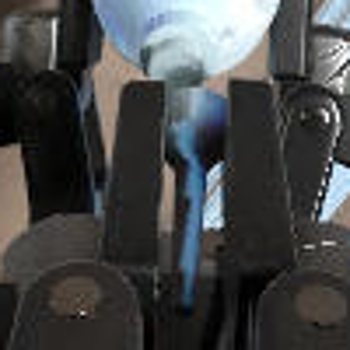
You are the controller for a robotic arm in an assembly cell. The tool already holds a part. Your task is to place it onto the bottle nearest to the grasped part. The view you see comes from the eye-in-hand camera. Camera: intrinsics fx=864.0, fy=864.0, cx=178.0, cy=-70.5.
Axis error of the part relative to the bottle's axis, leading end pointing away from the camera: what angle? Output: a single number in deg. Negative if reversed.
-11
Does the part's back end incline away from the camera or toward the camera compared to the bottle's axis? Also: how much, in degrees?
away, 11°
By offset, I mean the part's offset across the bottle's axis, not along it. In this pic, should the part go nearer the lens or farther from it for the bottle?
Nearer
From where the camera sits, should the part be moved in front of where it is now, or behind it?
in front
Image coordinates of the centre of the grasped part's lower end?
[194, 116]
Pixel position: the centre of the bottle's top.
[176, 72]
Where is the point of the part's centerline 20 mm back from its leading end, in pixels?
[186, 229]
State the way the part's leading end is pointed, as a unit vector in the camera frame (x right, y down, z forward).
[0.07, -0.58, 0.81]
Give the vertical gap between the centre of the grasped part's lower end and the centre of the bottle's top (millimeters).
6.9 mm
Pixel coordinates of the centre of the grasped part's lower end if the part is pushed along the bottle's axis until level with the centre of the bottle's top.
[196, 90]
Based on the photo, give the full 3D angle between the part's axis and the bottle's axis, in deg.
11°
